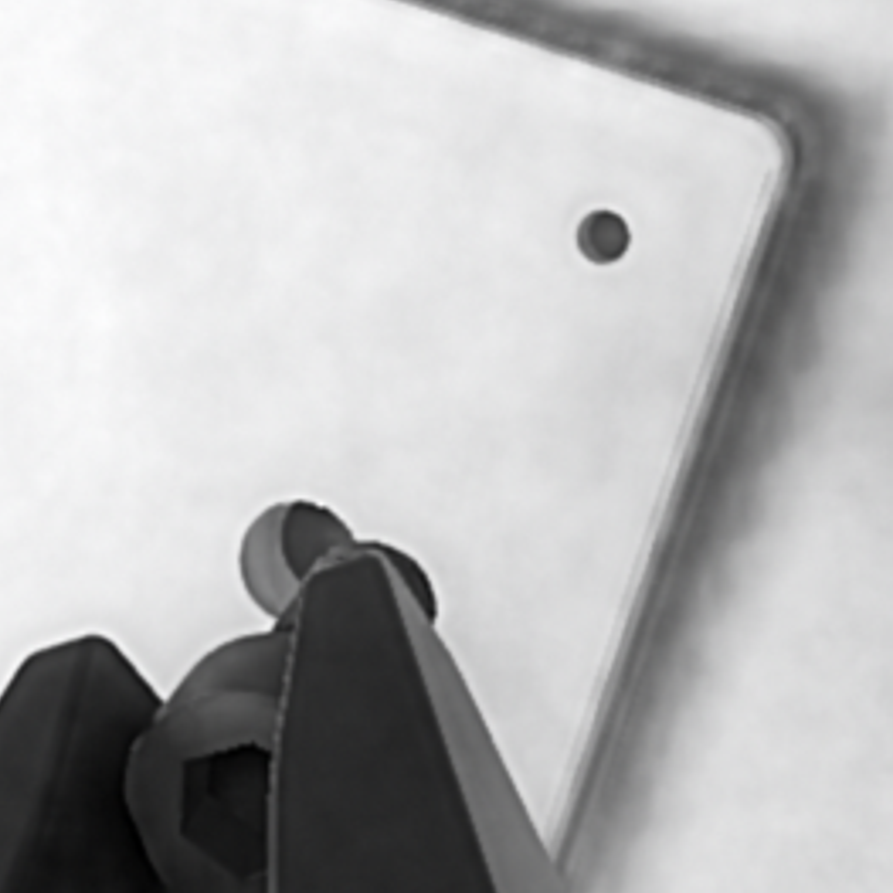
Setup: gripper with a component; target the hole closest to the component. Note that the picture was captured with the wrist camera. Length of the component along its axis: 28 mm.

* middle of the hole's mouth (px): (299, 562)
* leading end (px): (371, 600)
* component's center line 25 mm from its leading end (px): (264, 782)
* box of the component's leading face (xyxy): [304, 536, 438, 663]
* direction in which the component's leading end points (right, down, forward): [0.15, -0.26, 0.95]
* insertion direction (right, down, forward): [0.22, -0.10, 0.97]
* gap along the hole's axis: 22.4 mm
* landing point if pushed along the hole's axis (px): (461, 536)
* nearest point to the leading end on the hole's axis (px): (186, 629)

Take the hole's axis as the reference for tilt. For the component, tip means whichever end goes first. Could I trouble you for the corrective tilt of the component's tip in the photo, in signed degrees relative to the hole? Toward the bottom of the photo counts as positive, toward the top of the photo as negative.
+10°

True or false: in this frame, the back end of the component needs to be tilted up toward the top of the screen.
True

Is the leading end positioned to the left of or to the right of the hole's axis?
right

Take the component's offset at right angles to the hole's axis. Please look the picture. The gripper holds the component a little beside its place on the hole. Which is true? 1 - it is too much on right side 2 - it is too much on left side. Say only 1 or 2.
1

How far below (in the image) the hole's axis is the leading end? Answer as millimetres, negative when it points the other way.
-2.4

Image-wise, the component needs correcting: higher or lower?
Lower
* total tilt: 10°
